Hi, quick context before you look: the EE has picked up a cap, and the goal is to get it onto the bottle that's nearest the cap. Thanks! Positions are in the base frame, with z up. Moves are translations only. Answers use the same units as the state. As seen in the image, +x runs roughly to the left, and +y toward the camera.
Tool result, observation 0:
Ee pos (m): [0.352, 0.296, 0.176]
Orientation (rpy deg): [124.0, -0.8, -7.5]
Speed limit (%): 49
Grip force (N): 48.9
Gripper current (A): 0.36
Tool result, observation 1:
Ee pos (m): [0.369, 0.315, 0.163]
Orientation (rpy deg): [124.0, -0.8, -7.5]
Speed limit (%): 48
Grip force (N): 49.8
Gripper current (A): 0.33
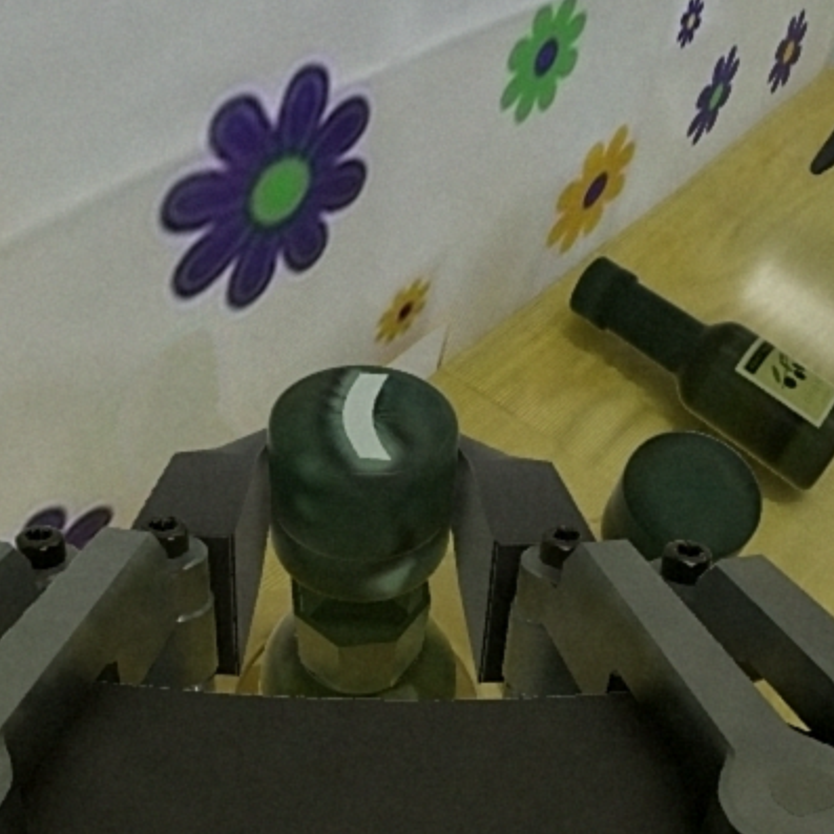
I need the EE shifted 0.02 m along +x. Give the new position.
[0.389, 0.315, 0.163]
